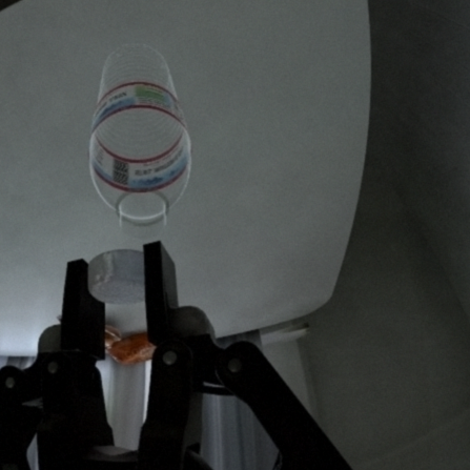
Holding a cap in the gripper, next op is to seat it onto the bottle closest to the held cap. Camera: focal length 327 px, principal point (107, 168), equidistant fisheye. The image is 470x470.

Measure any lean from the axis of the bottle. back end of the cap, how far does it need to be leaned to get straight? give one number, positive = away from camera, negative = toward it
-5°
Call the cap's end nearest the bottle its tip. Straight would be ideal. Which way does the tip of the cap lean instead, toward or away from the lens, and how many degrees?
Toward the lens, 5°
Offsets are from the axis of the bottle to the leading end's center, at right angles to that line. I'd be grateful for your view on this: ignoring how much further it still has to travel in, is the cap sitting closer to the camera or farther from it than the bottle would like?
closer
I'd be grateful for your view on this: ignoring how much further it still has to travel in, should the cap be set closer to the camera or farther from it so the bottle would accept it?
farther
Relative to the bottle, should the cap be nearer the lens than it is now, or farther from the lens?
Farther
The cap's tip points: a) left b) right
a
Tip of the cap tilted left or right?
Left
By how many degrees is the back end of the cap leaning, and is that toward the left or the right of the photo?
2°, toward the right.
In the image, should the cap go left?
No
